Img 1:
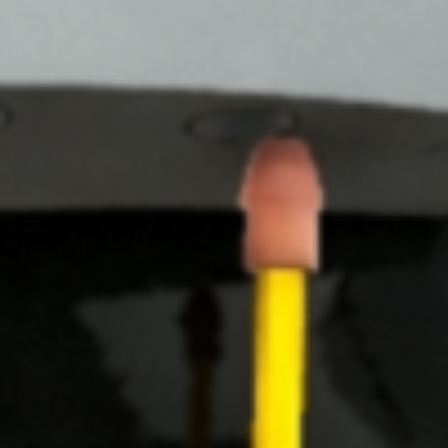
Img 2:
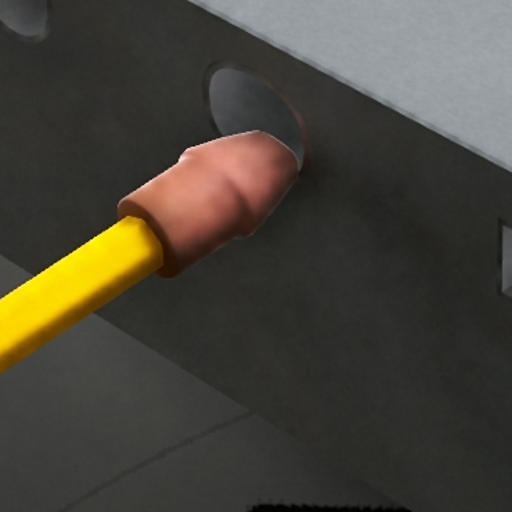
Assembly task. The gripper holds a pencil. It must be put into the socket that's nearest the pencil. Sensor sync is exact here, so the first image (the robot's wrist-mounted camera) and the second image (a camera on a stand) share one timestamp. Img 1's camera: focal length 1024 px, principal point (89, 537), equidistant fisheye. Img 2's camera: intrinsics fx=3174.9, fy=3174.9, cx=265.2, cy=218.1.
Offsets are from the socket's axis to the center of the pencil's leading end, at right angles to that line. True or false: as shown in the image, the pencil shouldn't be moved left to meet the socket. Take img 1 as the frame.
False
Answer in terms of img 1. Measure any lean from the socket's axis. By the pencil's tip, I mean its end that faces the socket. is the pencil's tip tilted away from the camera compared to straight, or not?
no
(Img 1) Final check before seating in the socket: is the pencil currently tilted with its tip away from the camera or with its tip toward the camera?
It is tilted with its tip 3° toward the camera.
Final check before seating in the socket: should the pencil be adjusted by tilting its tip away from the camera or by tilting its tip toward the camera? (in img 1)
It should be adjusted by tilting its tip 3° away from the camera.
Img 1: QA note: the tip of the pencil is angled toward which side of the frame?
Right
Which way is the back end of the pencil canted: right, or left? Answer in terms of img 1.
It's canted left.
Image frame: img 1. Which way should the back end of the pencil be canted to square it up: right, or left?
It should be canted right.
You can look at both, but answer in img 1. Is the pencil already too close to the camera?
No
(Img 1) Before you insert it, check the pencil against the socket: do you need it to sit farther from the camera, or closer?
Closer
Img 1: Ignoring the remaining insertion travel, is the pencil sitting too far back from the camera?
Yes.
